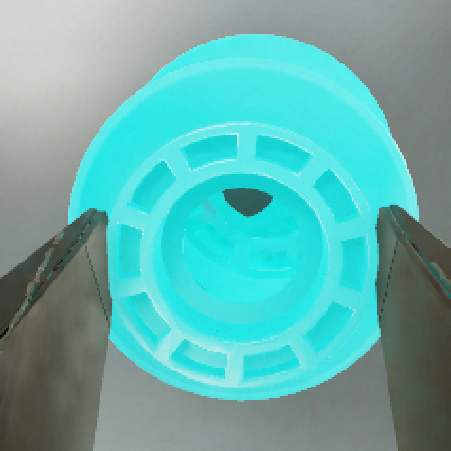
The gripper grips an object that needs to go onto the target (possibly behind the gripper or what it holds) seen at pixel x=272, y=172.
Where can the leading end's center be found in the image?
(243, 232)

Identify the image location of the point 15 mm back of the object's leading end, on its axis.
(241, 247)

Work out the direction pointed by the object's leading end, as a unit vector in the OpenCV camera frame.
[0.02, 0.09, 1.00]

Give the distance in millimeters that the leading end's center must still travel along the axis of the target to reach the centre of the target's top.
Hard to tell from nearly end-on: probably 6 to 26 mm. A look from the side would settle it.

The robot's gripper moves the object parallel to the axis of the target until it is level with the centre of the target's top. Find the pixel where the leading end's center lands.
(236, 230)

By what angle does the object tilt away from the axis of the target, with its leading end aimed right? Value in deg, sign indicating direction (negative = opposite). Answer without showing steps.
6.5

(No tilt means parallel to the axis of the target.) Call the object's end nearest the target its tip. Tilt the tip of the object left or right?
Left

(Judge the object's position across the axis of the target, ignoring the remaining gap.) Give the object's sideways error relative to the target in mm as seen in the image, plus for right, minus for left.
-7.0 mm

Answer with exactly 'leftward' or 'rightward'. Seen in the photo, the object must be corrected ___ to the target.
rightward

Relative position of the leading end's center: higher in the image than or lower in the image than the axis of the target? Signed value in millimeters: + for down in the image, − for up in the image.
11.3

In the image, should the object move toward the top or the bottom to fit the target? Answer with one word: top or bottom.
top

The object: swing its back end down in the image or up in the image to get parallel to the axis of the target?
Up
